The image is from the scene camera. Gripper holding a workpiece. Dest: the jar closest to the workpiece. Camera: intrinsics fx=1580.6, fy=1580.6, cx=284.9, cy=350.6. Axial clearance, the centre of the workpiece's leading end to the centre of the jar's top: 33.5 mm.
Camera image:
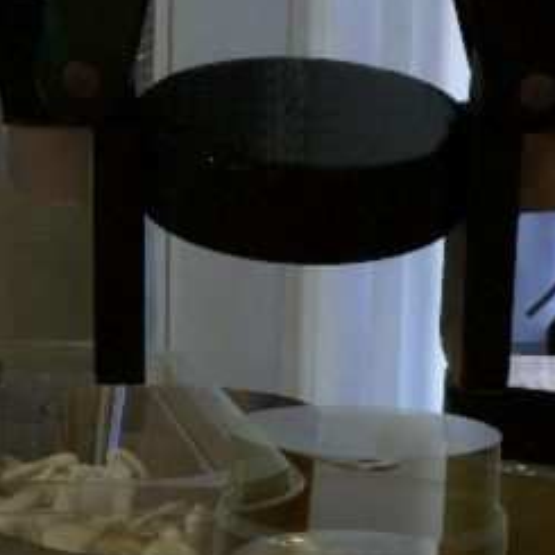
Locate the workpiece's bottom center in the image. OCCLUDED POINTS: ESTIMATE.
(299, 195)
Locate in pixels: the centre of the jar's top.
(364, 428)
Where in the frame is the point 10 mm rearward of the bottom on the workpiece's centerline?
(303, 126)
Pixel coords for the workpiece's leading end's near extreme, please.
(291, 265)
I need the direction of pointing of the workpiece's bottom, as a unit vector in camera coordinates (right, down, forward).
[-0.05, 0.88, 0.48]
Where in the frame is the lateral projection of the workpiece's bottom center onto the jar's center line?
(375, 195)
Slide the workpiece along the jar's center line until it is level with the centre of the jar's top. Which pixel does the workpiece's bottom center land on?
(290, 437)
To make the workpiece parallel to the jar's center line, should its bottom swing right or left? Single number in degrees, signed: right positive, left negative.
1
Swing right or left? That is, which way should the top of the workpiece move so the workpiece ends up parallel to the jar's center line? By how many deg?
left, 1 deg
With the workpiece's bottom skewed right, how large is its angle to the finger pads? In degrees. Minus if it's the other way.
-2
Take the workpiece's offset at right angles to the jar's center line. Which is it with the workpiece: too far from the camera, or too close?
Too close to the camera, 10 mm.
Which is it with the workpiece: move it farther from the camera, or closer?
Move it farther from the camera, 10 mm.
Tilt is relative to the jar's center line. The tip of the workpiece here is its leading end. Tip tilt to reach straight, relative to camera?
20° toward the camera.
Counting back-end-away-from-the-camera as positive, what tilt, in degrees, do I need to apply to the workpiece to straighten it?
20 degrees
